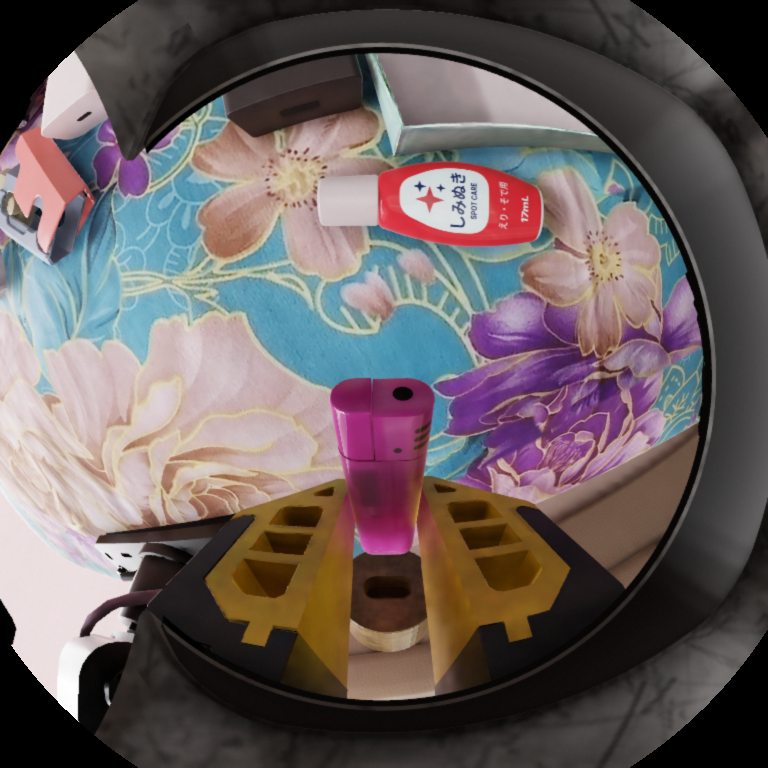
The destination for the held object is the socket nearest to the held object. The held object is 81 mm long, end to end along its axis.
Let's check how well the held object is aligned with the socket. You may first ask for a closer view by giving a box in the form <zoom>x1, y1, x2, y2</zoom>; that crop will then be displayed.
<zoom>140, 310, 470, 640</zoom>
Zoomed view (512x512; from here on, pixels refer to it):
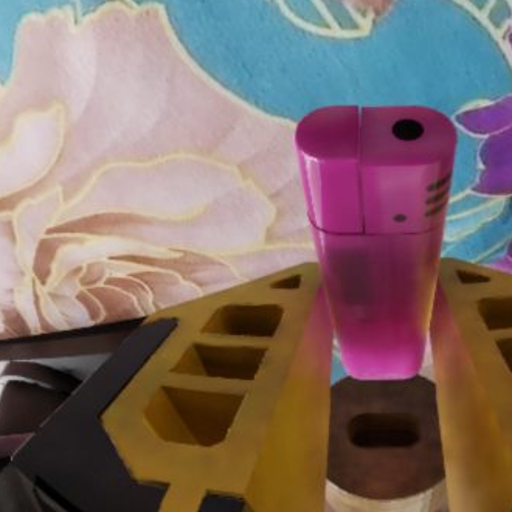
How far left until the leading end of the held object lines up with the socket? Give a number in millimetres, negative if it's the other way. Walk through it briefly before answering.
Leading end at (382, 361), socket at (384, 429)
Gap along the axis ≈ 20.7 mm
Pushed straight in, it lands at (384, 400)
Its miss has a component of 1.4 px right
Scale that way ≈ 3.64 px/mm
Offset = 1.4 / 3.64 = 0.4 mm
Final answer: 0.4
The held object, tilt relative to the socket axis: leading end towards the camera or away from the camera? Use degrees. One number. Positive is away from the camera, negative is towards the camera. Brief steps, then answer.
If it were straight, the held object would be seen about 33° from end-on
It's seen about 19° from end-on
Its tail end leans 33 - 19 = 14° towards the camera, so its leading end points away from the camera
Final answer: 14
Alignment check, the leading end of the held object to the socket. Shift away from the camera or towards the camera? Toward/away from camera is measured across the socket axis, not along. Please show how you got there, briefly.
Leading end at (382, 361), socket at (384, 429)
Gap along the axis ≈ 20.7 mm
Pushed straight in, it lands at (384, 400)
Its miss has a component of 29.8 px away from the camera
Scale that way ≈ 3.03 px/mm
Offset = 29.8 / 3.03 = 9.8 mm
Final answer: towards
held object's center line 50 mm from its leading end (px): (379, 262)
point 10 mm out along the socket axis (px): (383, 414)
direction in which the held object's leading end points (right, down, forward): [0.02, 0.75, 0.66]
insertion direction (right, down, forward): [0.03, 0.89, 0.46]
